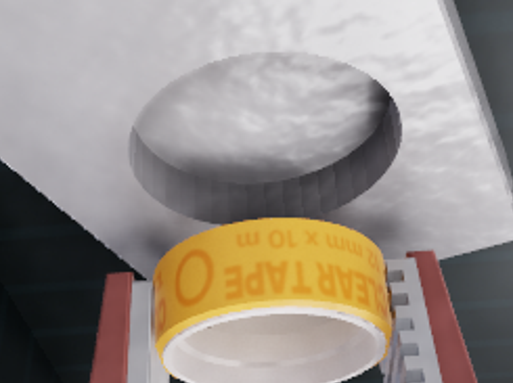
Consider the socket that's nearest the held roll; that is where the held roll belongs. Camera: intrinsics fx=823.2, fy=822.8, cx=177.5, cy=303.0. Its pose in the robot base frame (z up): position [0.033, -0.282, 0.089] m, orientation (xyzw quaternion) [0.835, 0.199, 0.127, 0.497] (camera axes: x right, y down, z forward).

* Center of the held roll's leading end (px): (267, 273)
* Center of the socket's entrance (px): (263, 152)
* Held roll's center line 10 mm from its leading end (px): (271, 333)
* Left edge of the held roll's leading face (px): (154, 282)
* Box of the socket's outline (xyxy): [128, 52, 401, 226]
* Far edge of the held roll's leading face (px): (271, 319)
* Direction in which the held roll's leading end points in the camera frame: [-0.02, -0.90, 0.43]
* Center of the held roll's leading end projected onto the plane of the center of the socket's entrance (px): (264, 239)
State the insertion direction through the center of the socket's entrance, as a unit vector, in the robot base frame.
[0.00, 0.00, -1.00]
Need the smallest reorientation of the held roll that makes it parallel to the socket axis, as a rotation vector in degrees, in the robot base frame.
[-2, -1, 0]
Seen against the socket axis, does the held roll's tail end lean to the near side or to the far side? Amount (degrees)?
Far side, 2.7°
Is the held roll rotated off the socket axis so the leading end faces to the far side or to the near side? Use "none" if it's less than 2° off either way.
Near side
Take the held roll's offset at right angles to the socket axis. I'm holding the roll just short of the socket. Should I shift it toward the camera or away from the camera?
I should shift it toward the camera.
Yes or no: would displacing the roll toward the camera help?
Yes
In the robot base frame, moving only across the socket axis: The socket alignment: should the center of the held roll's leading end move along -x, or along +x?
-x
